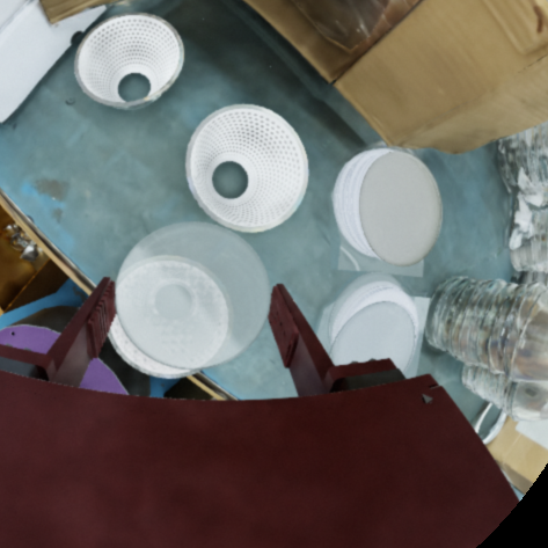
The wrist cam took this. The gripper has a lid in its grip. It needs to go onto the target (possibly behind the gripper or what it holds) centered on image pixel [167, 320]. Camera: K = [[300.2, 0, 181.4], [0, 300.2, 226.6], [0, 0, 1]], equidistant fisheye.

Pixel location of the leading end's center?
[192, 300]
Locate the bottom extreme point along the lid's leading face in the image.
[192, 368]
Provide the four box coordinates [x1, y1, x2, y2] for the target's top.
[104, 255, 233, 378]
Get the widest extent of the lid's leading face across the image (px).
154 px
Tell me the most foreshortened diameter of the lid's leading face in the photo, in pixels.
146 px
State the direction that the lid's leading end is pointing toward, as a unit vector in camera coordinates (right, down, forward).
[0.04, -0.06, 1.00]
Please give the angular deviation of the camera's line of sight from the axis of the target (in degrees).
17°
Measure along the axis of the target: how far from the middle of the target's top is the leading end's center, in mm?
11 mm
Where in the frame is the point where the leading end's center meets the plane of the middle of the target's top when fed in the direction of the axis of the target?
[192, 296]
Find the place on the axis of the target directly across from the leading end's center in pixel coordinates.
[166, 325]
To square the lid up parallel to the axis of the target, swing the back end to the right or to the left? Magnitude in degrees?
0°
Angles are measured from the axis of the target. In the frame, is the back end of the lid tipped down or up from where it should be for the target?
down
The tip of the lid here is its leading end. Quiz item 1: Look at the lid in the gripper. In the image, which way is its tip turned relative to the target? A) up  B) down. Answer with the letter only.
A
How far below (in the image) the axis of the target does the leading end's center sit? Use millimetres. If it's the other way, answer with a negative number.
-15
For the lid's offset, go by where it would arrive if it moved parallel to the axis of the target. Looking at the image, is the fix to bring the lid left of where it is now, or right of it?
The fix is to bring it left.
